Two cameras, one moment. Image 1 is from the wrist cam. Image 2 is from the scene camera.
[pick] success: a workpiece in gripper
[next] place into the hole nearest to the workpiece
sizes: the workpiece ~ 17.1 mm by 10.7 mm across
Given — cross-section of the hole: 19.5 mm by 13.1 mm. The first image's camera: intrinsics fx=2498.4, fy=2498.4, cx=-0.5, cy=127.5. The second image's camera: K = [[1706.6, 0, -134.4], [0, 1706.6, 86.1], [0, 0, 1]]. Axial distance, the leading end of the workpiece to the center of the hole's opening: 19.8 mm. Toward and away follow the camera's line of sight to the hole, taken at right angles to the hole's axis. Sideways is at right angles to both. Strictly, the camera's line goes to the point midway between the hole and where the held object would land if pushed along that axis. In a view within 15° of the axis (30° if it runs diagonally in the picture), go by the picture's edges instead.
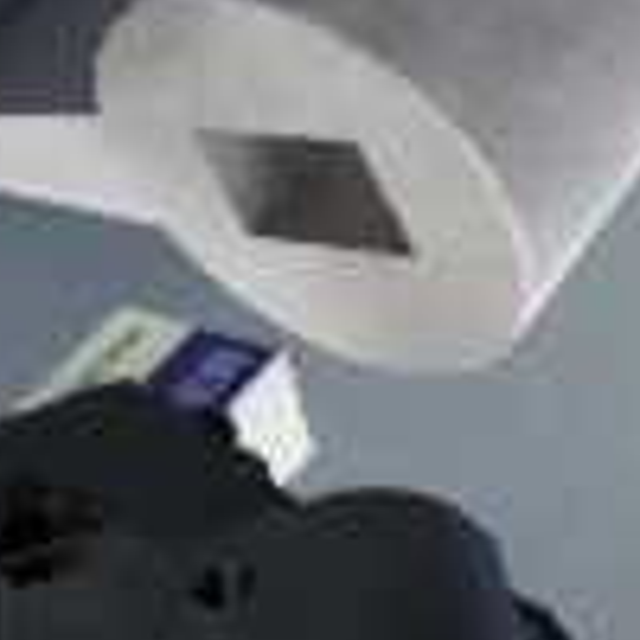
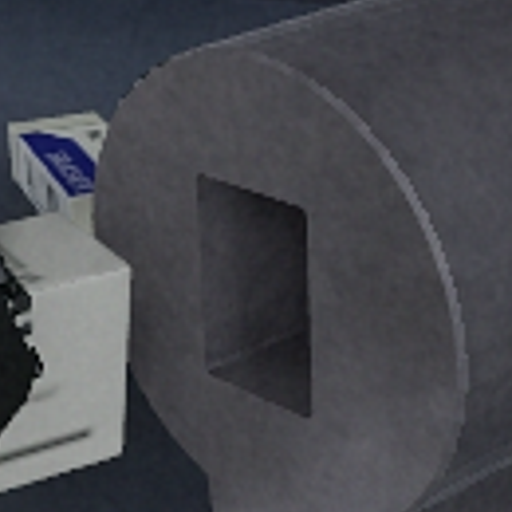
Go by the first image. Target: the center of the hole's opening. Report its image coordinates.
(300, 191)

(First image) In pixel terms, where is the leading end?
(217, 376)

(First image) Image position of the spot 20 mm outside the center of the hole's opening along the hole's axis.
(169, 352)

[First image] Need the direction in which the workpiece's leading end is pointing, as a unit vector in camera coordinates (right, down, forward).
[0.63, -0.54, 0.55]

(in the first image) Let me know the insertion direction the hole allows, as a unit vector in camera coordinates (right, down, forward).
[0.60, -0.65, 0.47]

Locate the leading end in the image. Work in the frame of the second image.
(92, 330)

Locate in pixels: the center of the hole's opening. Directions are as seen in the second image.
(253, 294)

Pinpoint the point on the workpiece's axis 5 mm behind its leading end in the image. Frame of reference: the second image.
(37, 345)

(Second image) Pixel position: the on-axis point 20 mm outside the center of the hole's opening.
(74, 367)

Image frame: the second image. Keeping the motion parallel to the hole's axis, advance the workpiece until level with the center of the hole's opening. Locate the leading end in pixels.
(270, 260)

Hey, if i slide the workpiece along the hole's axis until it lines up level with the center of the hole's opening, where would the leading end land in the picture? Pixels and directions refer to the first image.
(345, 215)

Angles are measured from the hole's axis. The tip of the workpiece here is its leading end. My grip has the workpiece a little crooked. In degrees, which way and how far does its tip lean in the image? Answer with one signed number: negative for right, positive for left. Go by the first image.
-5.1°

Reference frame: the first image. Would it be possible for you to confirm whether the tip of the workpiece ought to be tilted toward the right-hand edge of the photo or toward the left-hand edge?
It ought to be tilted toward the left-hand edge.

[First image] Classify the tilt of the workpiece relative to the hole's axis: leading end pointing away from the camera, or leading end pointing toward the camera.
away

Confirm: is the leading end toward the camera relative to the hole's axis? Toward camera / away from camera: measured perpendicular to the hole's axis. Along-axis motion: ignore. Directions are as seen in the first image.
yes

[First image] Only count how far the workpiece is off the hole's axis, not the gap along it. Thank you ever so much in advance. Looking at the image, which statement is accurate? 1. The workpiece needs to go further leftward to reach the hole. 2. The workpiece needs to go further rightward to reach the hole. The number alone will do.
1

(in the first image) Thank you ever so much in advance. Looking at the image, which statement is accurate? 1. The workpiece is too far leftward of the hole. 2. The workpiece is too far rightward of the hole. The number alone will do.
2

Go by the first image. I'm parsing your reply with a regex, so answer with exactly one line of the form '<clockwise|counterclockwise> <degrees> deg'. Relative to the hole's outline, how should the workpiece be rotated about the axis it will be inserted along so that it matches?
counterclockwise 7.9 deg

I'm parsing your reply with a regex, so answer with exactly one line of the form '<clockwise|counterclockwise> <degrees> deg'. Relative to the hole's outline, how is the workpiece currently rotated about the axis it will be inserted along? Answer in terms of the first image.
clockwise 7.9 deg
